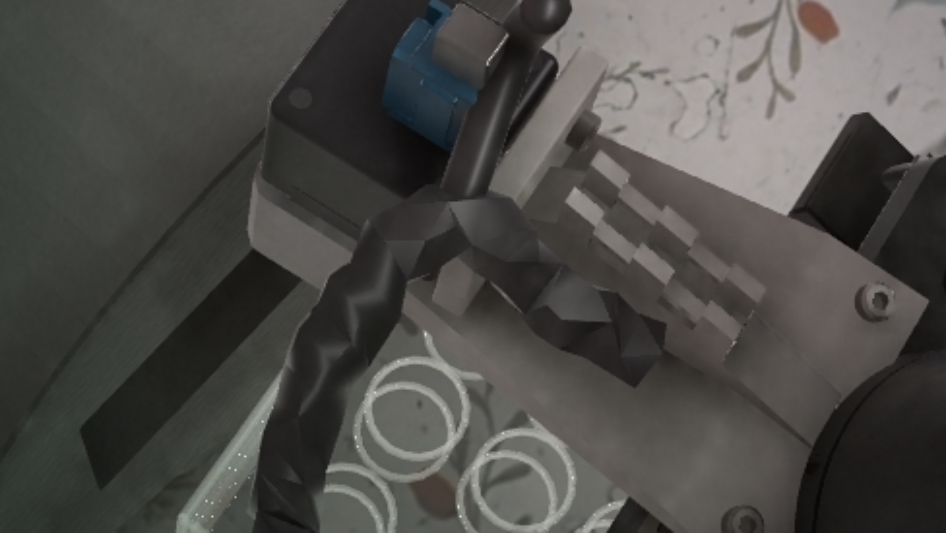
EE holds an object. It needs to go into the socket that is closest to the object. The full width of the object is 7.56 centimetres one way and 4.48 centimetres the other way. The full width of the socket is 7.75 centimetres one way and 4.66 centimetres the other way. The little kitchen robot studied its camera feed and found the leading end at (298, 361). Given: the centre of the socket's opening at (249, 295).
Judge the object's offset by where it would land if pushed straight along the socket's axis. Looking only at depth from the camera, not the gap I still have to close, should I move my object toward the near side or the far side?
Toward the near side.
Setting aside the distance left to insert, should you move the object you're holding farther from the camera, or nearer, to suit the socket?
Nearer
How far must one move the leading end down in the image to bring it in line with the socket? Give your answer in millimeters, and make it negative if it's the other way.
-3.0
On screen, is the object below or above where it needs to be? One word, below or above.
below
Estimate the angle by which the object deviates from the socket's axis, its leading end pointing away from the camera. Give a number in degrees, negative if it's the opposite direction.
-6
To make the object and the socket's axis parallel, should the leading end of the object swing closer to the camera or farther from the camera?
farther
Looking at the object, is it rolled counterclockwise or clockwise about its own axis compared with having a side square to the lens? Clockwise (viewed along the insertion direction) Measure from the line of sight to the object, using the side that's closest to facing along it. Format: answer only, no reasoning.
clockwise
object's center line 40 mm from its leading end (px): (488, 490)
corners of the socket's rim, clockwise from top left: (405, 90), (395, 181), (99, 492), (78, 428)
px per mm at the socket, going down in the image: 5.9
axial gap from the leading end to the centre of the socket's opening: 11.5 mm
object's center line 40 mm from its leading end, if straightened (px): (470, 511)
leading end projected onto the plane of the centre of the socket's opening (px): (249, 319)
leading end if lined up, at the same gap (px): (299, 339)
